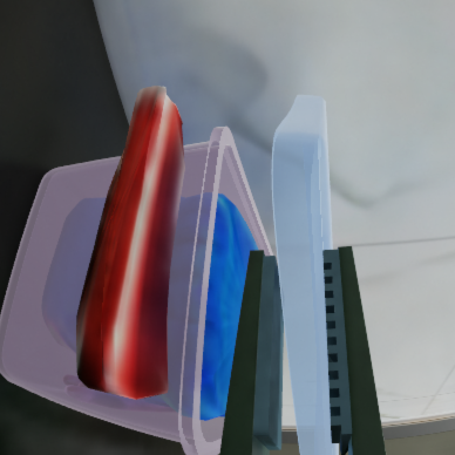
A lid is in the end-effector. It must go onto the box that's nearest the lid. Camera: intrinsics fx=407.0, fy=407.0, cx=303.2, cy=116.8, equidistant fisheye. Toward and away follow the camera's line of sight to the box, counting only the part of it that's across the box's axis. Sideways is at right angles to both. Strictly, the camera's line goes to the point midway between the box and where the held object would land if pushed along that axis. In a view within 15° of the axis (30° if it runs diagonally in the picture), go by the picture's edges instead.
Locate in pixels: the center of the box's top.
[255, 323]
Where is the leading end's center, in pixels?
[305, 314]
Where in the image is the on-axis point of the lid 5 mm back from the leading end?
[315, 314]
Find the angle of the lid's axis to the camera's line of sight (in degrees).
86
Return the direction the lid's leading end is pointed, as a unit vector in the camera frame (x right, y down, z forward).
[-1.00, 0.05, 0.06]
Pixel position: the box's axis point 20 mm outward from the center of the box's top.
[295, 323]
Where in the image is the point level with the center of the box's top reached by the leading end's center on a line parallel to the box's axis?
[250, 314]
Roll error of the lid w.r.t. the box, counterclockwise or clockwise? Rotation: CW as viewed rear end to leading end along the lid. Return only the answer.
Clockwise
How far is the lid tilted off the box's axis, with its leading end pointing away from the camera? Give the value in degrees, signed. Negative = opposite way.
1
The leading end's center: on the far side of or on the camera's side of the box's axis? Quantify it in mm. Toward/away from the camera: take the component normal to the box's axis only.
Hard to tell from this view: somewhere between 25 mm to the camera's side and 10 mm to the camera's side. A closer look or another angle would help.
